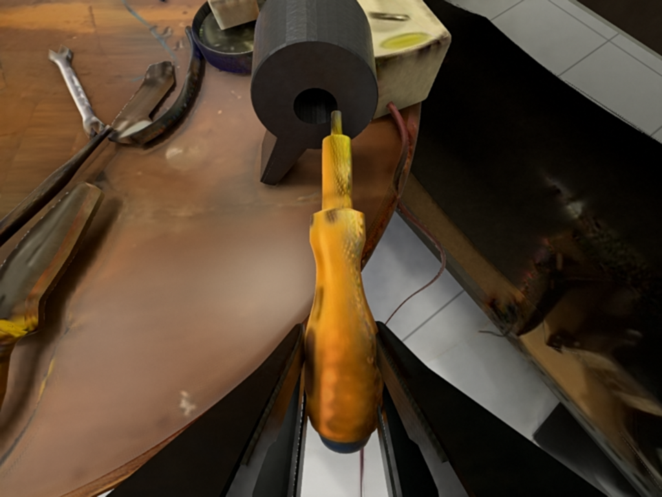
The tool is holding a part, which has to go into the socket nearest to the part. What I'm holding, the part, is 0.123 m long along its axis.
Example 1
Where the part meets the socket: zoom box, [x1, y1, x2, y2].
[250, 70, 430, 250]
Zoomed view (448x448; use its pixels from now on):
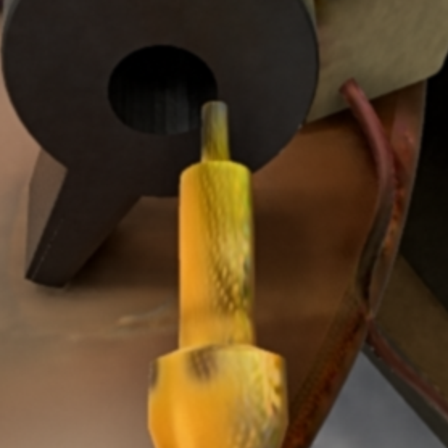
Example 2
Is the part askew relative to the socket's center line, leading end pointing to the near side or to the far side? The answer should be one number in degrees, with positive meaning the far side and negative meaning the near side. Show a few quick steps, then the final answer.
If it were straight, the part would be seen about 45° from end-on
It's seen about 59° from end-on
Its tail end leans 59 - 45 = 14° to the far side, so its leading end points to the near side
Final answer: -14
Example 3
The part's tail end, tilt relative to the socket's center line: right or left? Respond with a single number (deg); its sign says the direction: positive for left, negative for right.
1
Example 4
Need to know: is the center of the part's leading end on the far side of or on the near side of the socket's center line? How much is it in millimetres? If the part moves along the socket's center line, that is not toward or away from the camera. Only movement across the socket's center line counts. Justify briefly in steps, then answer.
Leading end at [215, 109], socket at [163, 95]
Gap along the axis ≈ 3.6 mm
Pushed straight in, it lands at [214, 90]
Its miss has a component of 3.0 px to the near side
Scale that way ≈ 5.29 px/mm
Offset = 3.0 / 5.29 = 0.6 mm
Final answer: 0.6 mm to the near side
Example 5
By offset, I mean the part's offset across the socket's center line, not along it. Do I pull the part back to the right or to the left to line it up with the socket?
left
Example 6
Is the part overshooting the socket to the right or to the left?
right
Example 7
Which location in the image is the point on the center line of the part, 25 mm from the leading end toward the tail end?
[217, 266]
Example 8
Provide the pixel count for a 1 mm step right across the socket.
6.3
